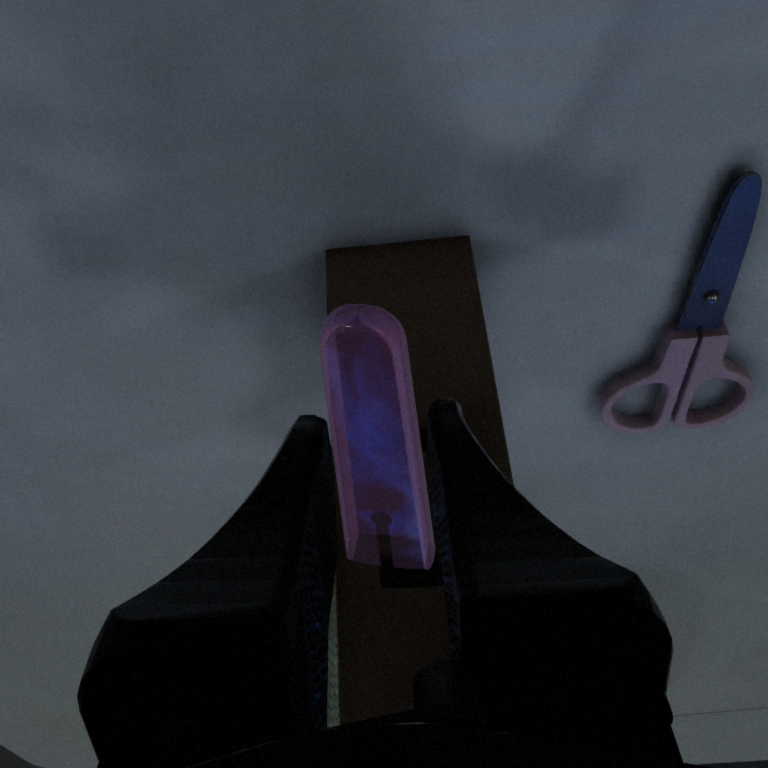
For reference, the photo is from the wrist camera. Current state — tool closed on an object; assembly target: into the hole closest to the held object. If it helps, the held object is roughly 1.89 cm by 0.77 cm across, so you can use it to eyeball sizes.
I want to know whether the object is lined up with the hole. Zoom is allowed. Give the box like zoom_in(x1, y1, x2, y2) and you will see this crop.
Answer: zoom_in(230, 360, 540, 670)
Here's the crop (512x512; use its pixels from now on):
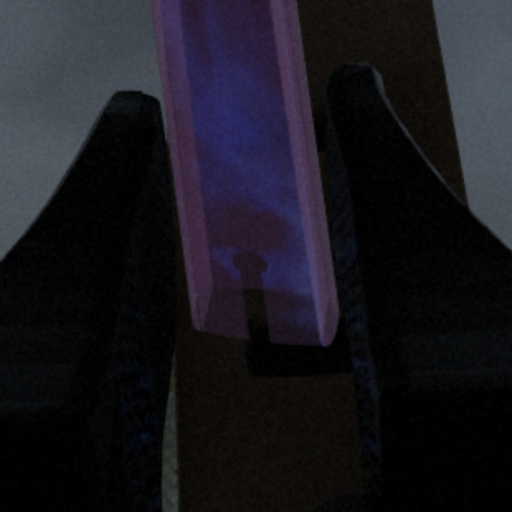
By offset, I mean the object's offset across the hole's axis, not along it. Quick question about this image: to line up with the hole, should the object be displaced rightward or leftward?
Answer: It should be displaced rightward.
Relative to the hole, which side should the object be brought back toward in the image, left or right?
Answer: Right
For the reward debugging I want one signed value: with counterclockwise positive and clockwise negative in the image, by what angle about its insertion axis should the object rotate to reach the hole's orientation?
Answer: 14.1°
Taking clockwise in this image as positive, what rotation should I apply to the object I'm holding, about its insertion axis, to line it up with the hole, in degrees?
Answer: -14.1°
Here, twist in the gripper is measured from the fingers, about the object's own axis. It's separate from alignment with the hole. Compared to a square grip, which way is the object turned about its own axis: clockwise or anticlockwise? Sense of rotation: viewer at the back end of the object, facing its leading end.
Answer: Clockwise
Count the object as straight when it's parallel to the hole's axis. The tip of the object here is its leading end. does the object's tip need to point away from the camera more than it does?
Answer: yes
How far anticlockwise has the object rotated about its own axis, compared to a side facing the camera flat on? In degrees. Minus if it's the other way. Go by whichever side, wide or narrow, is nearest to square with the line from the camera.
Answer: -17.1
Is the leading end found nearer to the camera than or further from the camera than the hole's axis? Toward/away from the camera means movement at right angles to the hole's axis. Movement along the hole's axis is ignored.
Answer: Further
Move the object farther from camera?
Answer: No
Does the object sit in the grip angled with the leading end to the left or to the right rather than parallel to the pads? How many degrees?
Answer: Right, 1.2°
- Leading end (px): [265, 315]
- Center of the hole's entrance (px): [325, 339]
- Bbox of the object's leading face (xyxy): [192, 286, 338, 346]
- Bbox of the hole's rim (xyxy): [244, 302, 407, 377]
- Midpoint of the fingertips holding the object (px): [246, 159]
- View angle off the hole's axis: 25.9°
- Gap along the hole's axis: 2.5 mm
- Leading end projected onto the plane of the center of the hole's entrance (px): [267, 324]
